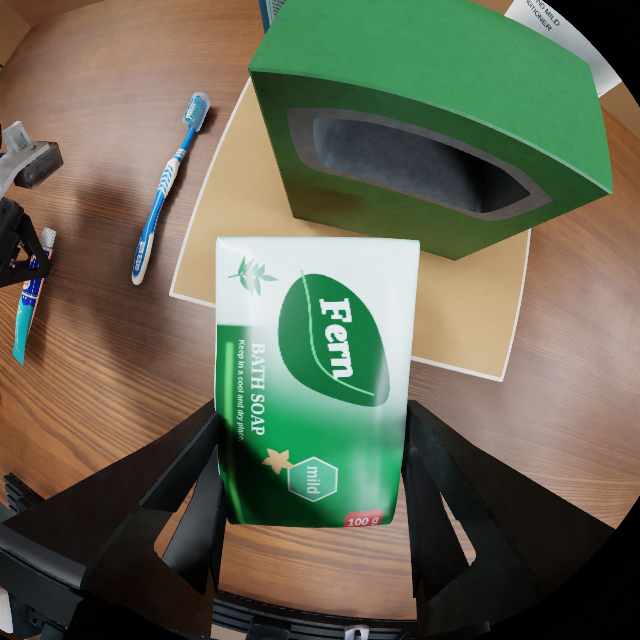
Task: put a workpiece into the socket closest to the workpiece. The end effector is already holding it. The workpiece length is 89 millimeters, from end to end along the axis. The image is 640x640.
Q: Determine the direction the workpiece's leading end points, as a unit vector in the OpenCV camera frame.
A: [0.02, -1.00, -0.03]
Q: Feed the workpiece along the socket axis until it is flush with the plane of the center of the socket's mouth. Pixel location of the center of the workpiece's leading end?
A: (335, 177)
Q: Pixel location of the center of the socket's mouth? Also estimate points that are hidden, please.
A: (420, 169)
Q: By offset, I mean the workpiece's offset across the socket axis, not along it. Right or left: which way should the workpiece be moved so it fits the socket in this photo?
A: right
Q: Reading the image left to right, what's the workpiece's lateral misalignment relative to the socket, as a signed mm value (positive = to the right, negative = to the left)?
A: -22.8 mm
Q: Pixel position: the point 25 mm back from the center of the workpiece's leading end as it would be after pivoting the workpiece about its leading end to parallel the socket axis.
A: (298, 323)
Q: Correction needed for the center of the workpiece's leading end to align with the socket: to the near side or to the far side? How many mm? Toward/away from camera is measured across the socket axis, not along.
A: 17.0 mm to the near side
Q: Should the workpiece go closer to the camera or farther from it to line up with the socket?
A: Closer
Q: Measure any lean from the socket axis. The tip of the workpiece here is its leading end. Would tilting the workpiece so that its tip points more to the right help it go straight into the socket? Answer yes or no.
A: yes
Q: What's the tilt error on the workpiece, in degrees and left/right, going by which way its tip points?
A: 13° left
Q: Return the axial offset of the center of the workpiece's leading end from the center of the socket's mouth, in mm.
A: 21.2
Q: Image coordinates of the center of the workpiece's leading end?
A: (319, 240)
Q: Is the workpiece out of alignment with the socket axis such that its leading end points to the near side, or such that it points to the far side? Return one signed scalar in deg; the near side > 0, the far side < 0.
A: 2
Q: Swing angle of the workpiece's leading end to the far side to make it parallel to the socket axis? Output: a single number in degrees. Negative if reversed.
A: 2
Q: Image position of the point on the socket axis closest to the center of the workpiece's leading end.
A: (406, 244)
